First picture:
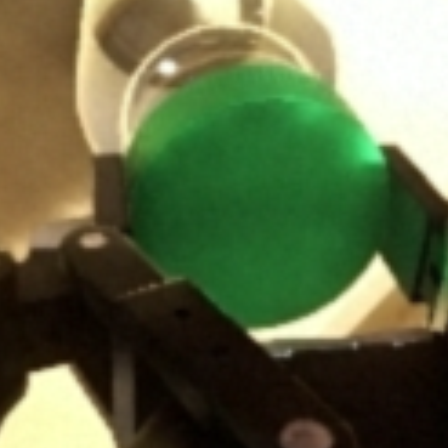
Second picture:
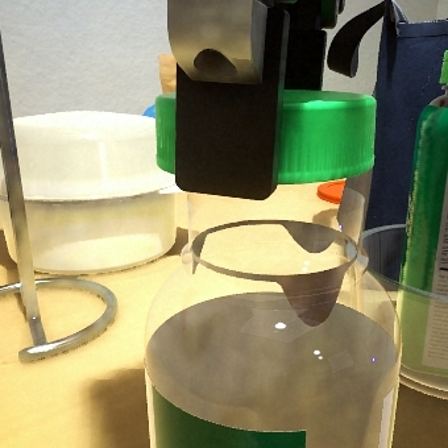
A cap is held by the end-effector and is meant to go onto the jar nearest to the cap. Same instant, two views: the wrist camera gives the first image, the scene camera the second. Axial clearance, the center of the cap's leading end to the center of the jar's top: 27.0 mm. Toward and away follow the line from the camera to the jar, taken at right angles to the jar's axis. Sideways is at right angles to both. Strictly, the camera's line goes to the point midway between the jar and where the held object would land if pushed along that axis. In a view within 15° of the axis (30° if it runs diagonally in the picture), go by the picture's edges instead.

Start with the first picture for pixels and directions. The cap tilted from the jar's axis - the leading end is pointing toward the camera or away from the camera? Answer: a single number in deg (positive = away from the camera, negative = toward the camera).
-1
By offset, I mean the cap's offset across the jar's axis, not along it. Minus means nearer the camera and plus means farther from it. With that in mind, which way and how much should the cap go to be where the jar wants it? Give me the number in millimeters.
-3.3 mm
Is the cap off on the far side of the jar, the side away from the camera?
Yes
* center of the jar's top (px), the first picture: (225, 127)
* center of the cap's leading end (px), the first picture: (248, 186)
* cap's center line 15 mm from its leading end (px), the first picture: (262, 220)
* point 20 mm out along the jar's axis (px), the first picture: (238, 161)
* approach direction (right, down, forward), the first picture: [-0.01, -0.39, 0.92]
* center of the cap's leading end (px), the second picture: (265, 160)
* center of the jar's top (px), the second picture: (274, 249)
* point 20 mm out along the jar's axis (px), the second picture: (275, 184)
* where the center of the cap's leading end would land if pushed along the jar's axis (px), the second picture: (263, 250)
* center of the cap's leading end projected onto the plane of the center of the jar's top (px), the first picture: (230, 137)
